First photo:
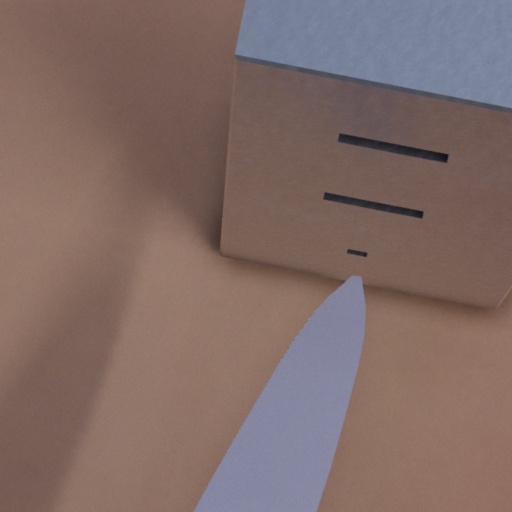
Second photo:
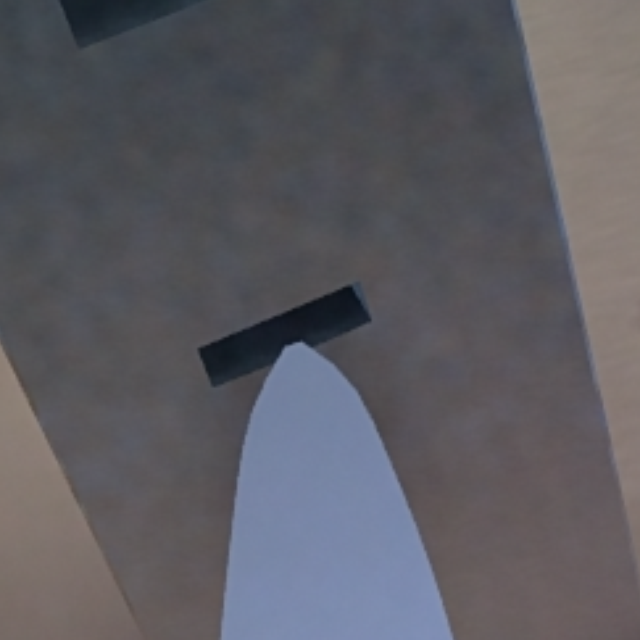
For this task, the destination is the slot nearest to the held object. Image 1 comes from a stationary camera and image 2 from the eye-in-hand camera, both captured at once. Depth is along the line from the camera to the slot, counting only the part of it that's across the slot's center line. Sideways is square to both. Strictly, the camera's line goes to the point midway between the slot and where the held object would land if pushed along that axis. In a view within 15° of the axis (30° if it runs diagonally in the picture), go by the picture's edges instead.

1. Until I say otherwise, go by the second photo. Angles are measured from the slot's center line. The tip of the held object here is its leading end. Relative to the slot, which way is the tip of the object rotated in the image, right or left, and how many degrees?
Right, 11.6 degrees

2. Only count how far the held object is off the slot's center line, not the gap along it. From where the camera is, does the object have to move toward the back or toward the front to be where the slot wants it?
back

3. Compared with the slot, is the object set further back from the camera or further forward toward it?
Further forward

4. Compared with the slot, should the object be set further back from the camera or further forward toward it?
Further back

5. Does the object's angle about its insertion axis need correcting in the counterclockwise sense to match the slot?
Yes.
